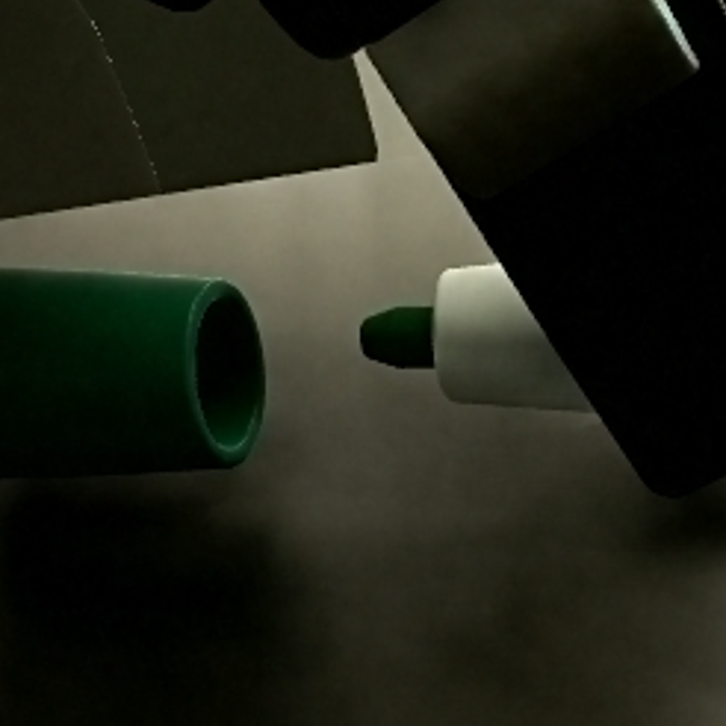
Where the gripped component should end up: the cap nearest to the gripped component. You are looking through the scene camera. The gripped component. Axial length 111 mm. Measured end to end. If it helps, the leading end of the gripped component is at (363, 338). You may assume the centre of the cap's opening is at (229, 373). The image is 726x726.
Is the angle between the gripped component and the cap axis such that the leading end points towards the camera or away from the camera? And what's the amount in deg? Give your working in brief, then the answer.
If it were straight, the gripped component would be seen about 73° from end-on
It's seen about 73° from end-on
Its tail end leans 73 - 73 = 0°
Answer: 0°
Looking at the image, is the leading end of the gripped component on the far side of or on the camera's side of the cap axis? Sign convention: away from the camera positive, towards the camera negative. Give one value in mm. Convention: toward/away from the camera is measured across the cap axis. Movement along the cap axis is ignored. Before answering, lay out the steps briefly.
Leading end at (363, 338), cap at (229, 373)
Gap along the axis ≈ 10.9 mm
Pushed straight in, it lands at (237, 339)
Its miss has a component of 9.1 px away from the camera
Scale that way ≈ 4.87 px/mm
Offset = 9.1 / 4.87 = 1.9 mm
Answer: 1.9
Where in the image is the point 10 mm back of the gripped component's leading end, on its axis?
(481, 336)
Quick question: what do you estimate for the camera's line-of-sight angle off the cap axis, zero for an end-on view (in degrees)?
67
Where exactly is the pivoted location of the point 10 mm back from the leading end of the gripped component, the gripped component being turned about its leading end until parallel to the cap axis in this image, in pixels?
(481, 336)
